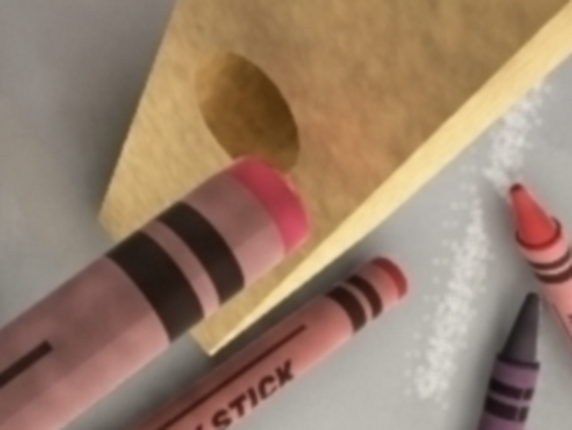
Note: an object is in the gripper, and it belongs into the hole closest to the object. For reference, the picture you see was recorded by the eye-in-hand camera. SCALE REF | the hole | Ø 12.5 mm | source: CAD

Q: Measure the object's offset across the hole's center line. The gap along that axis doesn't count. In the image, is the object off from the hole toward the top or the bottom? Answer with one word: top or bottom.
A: bottom
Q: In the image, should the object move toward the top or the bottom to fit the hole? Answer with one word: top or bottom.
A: top
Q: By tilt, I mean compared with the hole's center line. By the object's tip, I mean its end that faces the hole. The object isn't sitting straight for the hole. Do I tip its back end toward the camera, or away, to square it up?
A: Toward
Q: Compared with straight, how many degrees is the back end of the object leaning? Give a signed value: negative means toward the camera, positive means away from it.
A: +9°
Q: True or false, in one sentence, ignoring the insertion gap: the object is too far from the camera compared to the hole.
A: False, it is not too far from the camera.
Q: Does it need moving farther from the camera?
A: Yes.
